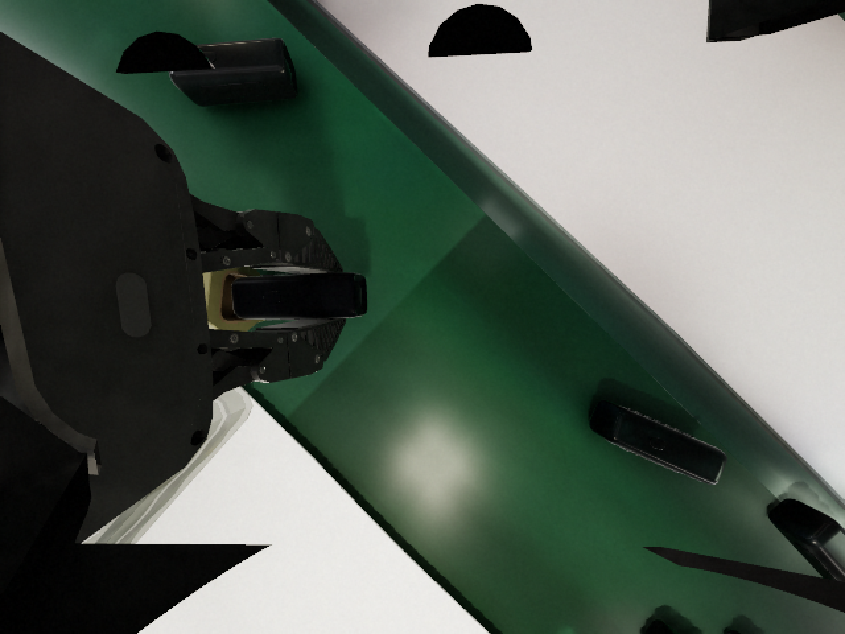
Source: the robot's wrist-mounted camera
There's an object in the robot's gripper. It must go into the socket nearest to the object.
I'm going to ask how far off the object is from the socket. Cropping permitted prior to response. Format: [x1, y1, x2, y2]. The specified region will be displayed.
[160, 190, 400, 430]
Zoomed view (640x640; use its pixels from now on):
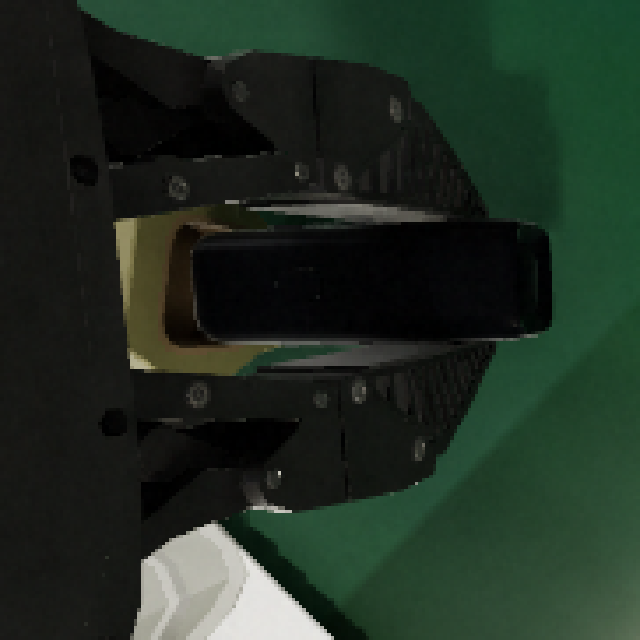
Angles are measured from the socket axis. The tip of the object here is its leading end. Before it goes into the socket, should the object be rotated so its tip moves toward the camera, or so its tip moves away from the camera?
It should be rotated so its tip moves toward the camera.
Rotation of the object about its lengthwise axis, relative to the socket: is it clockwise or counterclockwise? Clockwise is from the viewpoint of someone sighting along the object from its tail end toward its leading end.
counterclockwise
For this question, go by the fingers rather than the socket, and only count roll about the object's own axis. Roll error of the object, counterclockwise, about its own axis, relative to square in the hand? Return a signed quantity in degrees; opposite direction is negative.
-1
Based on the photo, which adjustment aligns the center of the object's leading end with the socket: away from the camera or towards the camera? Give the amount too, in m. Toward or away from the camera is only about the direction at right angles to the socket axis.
0.000 m
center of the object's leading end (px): [231, 287]
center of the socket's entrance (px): [214, 286]
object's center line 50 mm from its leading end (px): [385, 283]
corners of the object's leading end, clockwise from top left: [183, 237], [266, 242], [272, 331], [192, 339]
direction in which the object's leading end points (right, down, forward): [-0.98, 0.01, 0.18]
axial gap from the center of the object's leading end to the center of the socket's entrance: 0.005 m
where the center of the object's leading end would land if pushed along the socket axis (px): [214, 285]
